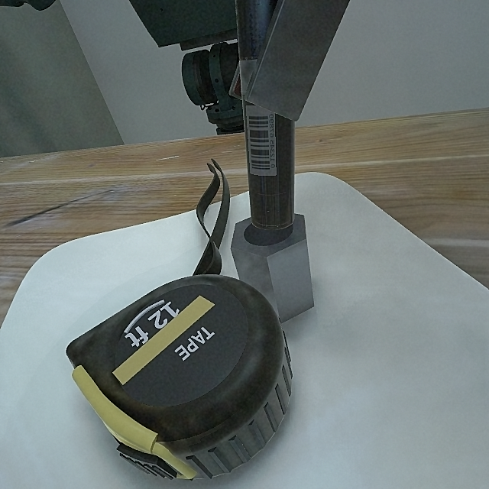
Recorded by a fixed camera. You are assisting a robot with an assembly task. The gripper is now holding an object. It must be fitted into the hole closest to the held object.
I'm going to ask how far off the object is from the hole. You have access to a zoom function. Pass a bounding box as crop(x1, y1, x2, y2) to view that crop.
crop(220, 70, 420, 270)
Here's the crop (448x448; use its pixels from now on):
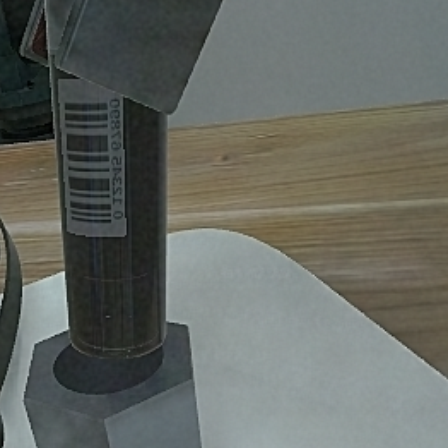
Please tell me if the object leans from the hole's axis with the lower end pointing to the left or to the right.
left
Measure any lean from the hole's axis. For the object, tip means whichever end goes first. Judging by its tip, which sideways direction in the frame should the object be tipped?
Right
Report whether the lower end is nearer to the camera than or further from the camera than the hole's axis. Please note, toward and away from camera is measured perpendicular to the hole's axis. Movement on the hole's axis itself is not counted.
further
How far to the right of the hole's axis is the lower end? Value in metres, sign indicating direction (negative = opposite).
0.0025
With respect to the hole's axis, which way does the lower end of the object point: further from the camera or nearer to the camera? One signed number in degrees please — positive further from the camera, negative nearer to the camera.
-7
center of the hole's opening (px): x=107, y=359
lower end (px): x=117, y=340
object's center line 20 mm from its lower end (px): x=114, y=236
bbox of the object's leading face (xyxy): [70, 320, 165, 362]
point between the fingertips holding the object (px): x=89, y=75
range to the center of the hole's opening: 13.6 cm
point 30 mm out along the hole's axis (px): x=78, y=210
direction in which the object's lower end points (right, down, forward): [0.07, 0.87, 0.48]
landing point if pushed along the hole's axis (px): x=119, y=349
